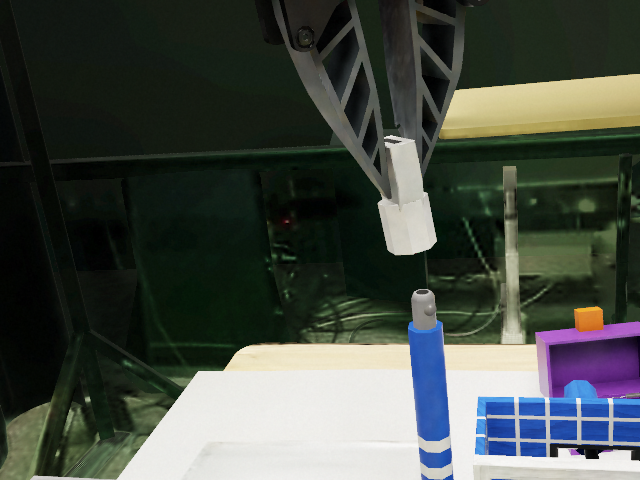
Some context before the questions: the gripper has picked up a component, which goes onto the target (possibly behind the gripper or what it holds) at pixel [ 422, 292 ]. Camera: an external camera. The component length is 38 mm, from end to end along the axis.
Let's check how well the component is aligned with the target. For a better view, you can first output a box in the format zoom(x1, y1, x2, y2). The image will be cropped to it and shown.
zoom(330, 160, 510, 340)
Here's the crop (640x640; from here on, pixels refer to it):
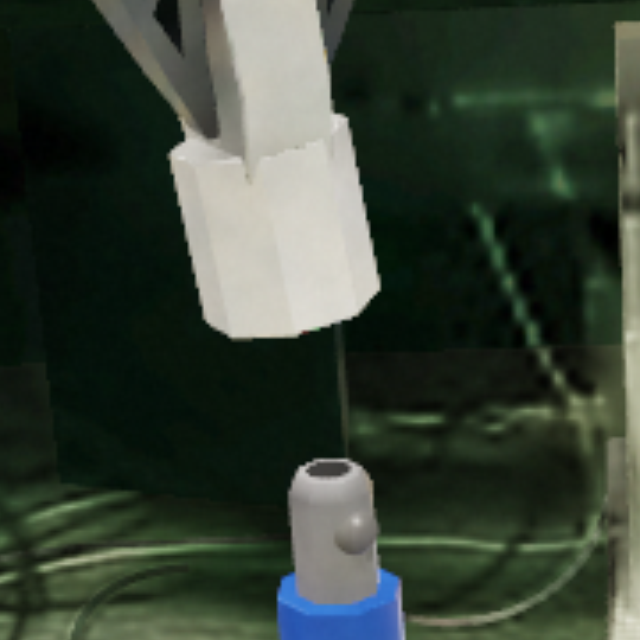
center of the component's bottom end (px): (293, 308)
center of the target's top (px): (328, 469)
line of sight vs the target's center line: 67°
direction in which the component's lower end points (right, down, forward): [0.23, 0.93, 0.28]

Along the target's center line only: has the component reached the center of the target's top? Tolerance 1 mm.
no
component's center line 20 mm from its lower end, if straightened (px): (276, 111)
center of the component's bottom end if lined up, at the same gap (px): (315, 307)
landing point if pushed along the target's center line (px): (306, 470)

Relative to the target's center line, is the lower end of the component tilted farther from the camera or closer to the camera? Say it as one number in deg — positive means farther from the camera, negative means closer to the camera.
-1

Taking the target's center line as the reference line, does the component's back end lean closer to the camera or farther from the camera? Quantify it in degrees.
1° farther

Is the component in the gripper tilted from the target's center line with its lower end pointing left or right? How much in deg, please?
6° right

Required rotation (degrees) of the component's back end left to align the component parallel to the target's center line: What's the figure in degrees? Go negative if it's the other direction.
-6
